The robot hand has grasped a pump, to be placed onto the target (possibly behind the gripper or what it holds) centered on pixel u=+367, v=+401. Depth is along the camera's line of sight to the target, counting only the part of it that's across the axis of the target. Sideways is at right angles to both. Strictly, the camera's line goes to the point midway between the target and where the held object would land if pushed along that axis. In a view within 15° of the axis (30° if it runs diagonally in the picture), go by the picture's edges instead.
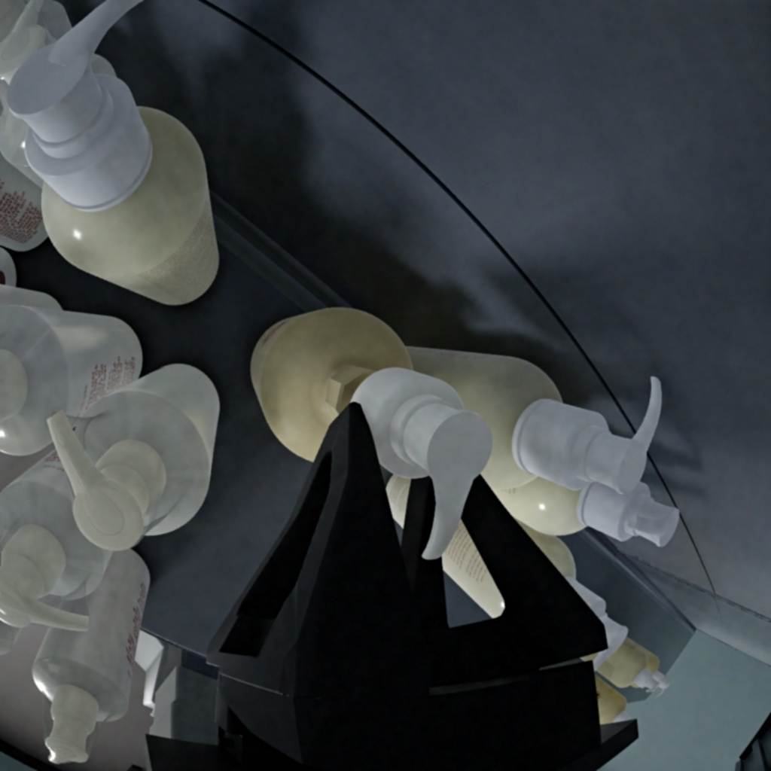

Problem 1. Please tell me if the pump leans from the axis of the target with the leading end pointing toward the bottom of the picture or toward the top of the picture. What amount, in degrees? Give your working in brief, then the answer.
Leading end at [393, 413]
30 mm back along its center line: [440, 439]
If it were straight, that would be at [441, 437]
The difference has a component of 1.8 px toward the bottom of the picture
At about 4.06 px/mm, that's 1.8 / 4.06 = 0.4 mm
Its rear end leans asin(0.4 / 30) = 1° that way, so its leading end points toward the top of the picture
Final answer: Up, 1°
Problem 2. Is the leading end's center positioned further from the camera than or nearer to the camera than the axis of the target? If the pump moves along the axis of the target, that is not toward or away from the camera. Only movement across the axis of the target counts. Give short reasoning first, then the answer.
Leading end at [393, 413], target at [367, 401]
Gap along the axis ≈ 19.2 mm
Pushed straight on, it lands at [371, 403]
Its miss has a component of 4.6 px further from the camera
Scale that way ≈ 2.57 px/mm
Offset = 4.6 / 2.57 = 1.8 mm
Final answer: Further
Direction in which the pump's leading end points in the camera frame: [-0.37, -0.14, 0.92]
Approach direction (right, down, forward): [-0.38, -0.13, 0.92]
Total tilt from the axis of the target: 1°
